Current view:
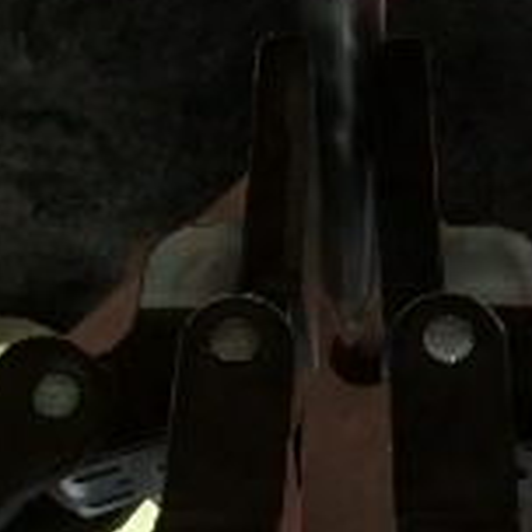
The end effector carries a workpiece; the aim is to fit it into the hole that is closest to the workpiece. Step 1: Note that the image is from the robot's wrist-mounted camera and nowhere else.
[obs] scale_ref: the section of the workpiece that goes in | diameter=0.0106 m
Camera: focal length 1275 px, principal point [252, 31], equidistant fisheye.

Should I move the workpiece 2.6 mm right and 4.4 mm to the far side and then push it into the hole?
No. Swing the workpiece's rear end 8 deg right and 8 deg to the near side, pivoting on its leading end. Then make that move, and slide it straight in.
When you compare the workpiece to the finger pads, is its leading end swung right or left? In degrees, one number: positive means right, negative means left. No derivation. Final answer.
-1
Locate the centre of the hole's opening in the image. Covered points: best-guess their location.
[363, 354]
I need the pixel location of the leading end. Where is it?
[350, 341]
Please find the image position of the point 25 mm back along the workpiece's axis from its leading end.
[349, 247]
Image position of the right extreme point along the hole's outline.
[397, 362]
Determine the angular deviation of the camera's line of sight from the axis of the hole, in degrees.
23
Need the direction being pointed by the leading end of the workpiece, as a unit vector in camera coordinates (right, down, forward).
[0.07, 0.73, 0.68]
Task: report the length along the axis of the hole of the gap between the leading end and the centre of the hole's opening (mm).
14.5
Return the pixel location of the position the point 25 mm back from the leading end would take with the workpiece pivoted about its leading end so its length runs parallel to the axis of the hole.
[366, 272]
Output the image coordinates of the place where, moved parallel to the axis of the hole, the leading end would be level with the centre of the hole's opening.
[343, 374]
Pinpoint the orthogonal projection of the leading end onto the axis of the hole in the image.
[372, 320]
